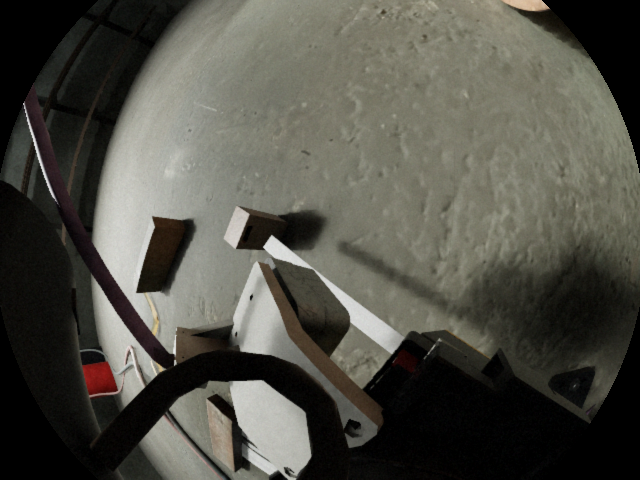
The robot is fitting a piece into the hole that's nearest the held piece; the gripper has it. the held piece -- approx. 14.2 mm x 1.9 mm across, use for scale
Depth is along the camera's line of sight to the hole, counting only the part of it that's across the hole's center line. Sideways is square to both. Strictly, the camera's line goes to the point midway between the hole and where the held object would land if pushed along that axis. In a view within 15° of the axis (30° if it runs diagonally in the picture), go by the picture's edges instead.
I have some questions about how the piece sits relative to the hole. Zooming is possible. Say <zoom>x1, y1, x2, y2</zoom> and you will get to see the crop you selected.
<zoom>220, 180, 320, 280</zoom>
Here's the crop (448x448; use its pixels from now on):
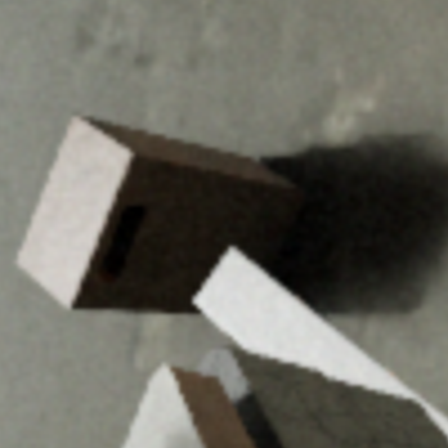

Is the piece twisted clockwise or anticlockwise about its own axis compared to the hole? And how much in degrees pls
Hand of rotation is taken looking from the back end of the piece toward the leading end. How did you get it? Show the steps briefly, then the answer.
Across its leading end, its midline runs from [195, 303] to [234, 247]
Matched to the hole, that would run from [201, 305] to [229, 245]
So it's rolled about 15° clockwise
Final answer: Clockwise, 15°

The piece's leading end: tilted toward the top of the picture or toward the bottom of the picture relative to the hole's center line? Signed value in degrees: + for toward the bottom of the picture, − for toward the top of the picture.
-4

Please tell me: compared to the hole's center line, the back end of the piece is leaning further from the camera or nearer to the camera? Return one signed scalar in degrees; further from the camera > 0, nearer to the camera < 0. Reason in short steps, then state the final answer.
Leading end at [214, 275]
20 mm back along its center line: [273, 325]
If it were straight, that would be at [282, 323]
The difference has a component of 5.4 px nearer to the camera
At about 2.7 px/mm, that's 5.4 / 2.7 = 2.0 mm
Its back end leans asin(2.0 / 20) = 6° that way, so its leading end points further from the camera
Final answer: -6
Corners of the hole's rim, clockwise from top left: [126, 203], [148, 206], [116, 282], [95, 281]
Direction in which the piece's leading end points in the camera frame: [-0.70, -0.48, 0.53]
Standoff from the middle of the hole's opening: 27.9 mm
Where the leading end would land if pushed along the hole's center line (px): [133, 216]
